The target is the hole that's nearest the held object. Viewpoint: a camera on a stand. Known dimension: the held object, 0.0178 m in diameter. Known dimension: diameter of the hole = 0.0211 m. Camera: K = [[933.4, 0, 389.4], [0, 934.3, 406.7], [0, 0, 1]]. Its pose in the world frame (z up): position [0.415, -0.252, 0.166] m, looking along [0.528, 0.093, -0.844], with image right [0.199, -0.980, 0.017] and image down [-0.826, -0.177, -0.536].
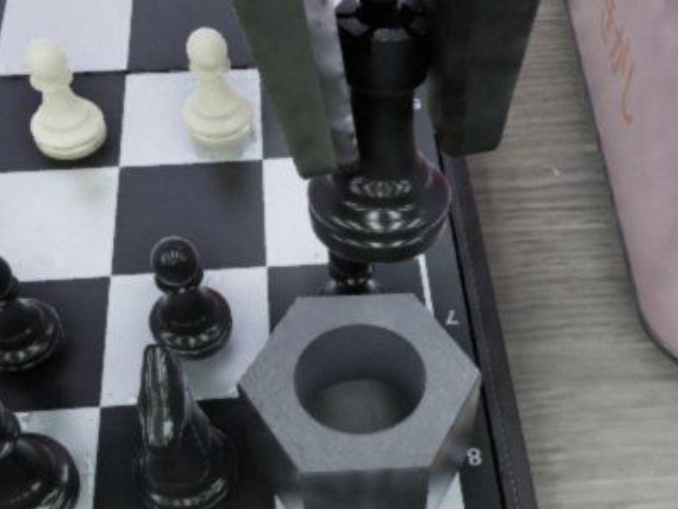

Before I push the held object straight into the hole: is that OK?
No. Swing the held object's top 9.1° toward the camera, pivoting on its lower end. Move the held object 2.6 mm left. Then guide it straight in.

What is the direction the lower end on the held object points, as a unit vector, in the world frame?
[-0.16, -0.01, -0.99]

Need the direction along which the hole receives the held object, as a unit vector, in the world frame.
[0.00, 0.00, -1.00]

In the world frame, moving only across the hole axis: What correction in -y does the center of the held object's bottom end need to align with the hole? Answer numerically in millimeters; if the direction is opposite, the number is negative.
-2.5

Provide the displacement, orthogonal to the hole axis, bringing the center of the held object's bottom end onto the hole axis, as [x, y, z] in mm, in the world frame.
[-1.0, 2.5, 0.0]

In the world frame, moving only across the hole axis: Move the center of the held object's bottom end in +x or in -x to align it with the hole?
-x
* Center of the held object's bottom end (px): [377, 222]
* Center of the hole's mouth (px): [360, 377]
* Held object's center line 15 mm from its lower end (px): [381, 117]
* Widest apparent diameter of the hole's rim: 133 px
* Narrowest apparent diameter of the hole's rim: 110 px
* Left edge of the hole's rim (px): [293, 377]
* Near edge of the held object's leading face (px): [378, 266]
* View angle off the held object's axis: 52.7°
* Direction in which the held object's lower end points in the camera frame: [-0.04, 0.66, 0.75]
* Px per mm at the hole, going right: 6.3

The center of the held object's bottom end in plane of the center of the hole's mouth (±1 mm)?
No
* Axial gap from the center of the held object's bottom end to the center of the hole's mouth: 34.4 mm
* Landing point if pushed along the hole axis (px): [376, 374]
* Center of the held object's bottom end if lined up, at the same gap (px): [357, 224]
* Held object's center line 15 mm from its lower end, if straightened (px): [378, 129]
